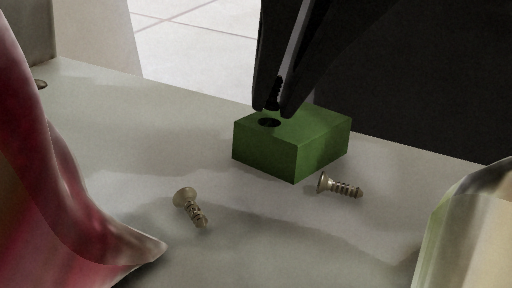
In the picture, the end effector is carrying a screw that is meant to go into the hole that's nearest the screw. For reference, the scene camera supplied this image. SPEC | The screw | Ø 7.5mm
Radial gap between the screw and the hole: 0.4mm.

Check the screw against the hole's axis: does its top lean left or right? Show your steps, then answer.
Lower end at x=268, y=106
10 mm back along its center line: x=278, y=81
If it were straight, that would be at x=271, y=79
The difference has a component of 6.8 px right
At about 2.95 px/mm, that's 6.8 / 2.95 = 2.3 mm
Its top leans asin(2.3 / 10) = 13° that way, so its lower end points left
=> right
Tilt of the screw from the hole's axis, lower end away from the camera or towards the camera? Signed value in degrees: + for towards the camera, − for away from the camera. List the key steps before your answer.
If it were straight, the screw would be seen about 68° from end-on
It's seen about 65° from end-on
Its top leans 68 - 65 = 3° towards the camera, so its lower end points away from the camera
=> -3
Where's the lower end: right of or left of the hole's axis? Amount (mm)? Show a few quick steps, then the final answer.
Lower end at x=268, y=106, hole at x=269, y=122
Gap along the axis ≈ 6.0 mm
Pushed straight in, it lands at x=267, y=121
Its miss has a component of 1.6 px left
Scale that way ≈ 2.87 px/mm
Offset = 1.6 / 2.87 = 0.6 mm
=> left, 0.6 mm
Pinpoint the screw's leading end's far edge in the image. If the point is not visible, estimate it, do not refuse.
x=269, y=101
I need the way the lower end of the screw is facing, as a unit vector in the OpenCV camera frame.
[-0.30, 0.83, 0.48]
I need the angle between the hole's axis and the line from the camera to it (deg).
66°
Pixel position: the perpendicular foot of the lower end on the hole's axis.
x=270, y=106
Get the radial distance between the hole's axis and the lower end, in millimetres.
0.6 mm
